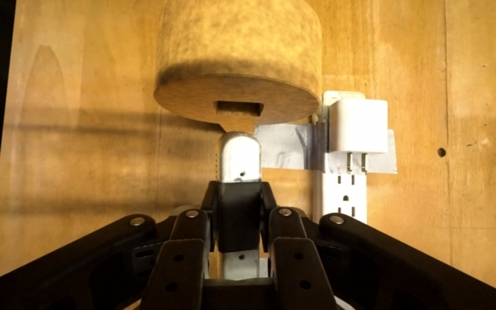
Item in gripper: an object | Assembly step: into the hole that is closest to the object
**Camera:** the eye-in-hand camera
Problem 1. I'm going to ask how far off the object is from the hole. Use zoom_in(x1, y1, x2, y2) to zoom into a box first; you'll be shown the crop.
zoom_in(80, 10, 380, 310)
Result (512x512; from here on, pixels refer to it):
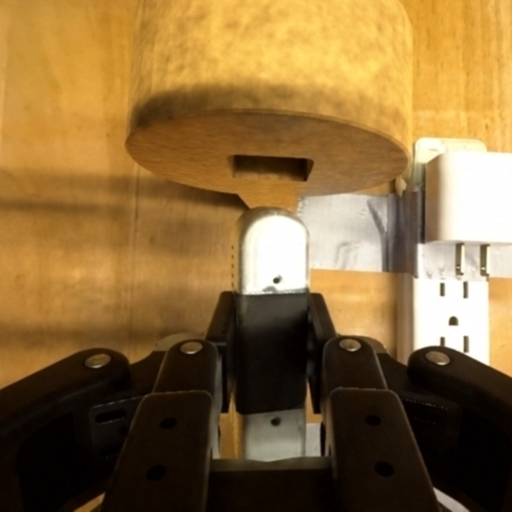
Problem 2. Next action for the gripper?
Swing the object's back end 10.6° to the near side, pivoting on its leading end. Roll it 9.9° counterclockwise, as seen from its back end. Shift the object 5.3 mm to the far side. Then push it straight in.
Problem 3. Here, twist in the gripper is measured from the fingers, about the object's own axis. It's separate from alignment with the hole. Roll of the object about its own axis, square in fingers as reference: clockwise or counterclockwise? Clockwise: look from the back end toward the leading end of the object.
clockwise
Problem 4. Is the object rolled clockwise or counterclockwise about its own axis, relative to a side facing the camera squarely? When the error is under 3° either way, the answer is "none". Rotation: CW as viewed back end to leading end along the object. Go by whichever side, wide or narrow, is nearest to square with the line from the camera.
clockwise
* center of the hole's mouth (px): (270, 169)
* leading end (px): (269, 206)
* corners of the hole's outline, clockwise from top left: (224, 153), (316, 158), (306, 181), (232, 178)
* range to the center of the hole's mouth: 13.0 cm
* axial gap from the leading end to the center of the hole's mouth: 13.7 mm
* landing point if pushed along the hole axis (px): (270, 165)
